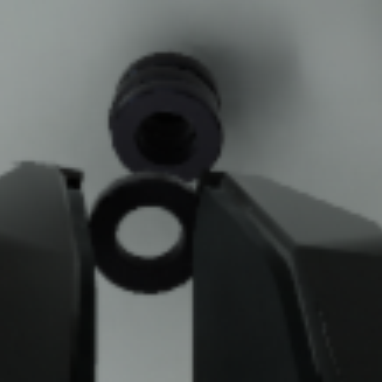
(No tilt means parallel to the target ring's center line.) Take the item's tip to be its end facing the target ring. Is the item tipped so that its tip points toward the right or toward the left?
Its tip points toward the left.

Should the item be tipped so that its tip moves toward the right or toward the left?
Its tip should move toward the right.

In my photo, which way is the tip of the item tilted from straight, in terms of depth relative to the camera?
Away from the camera
